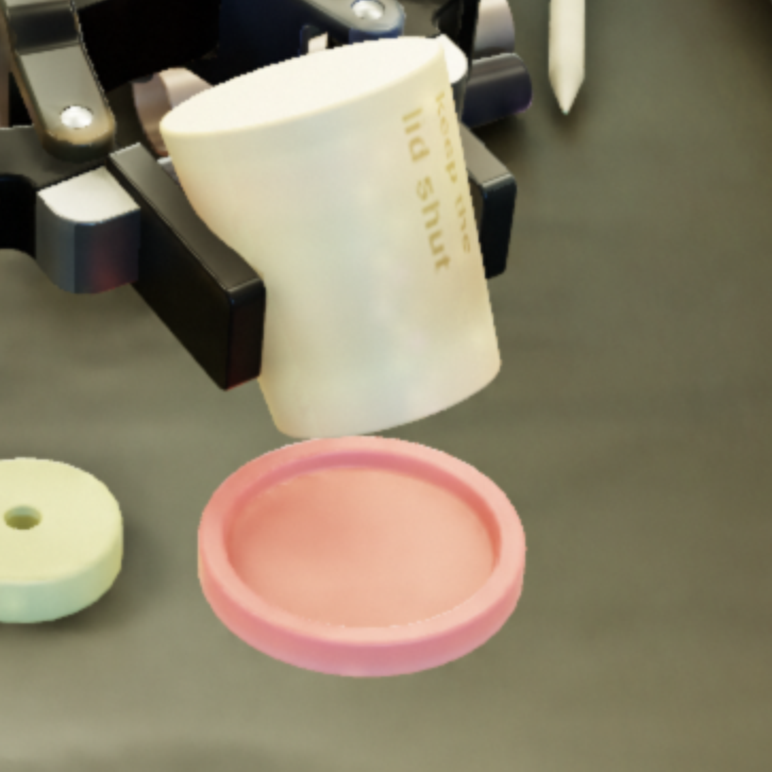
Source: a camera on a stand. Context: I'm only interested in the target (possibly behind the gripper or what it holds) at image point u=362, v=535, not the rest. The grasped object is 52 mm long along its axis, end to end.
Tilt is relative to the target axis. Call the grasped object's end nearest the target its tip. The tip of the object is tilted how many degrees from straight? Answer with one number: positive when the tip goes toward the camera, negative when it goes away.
+20°

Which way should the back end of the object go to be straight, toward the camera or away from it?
Toward the camera, by 20°.

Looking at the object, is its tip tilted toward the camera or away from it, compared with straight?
toward

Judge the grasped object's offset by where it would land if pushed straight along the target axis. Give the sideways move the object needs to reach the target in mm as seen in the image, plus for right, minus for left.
-3.1 mm

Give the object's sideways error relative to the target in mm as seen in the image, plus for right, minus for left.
+3.1 mm

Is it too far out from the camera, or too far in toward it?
Too far out from the camera, 1.6 mm.

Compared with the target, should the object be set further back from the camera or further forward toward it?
Further forward

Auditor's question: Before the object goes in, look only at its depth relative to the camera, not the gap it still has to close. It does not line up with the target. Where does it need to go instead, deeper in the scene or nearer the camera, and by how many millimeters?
Nearer the camera, 1.6 mm

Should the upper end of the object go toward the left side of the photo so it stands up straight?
No

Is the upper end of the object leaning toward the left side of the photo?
Yes
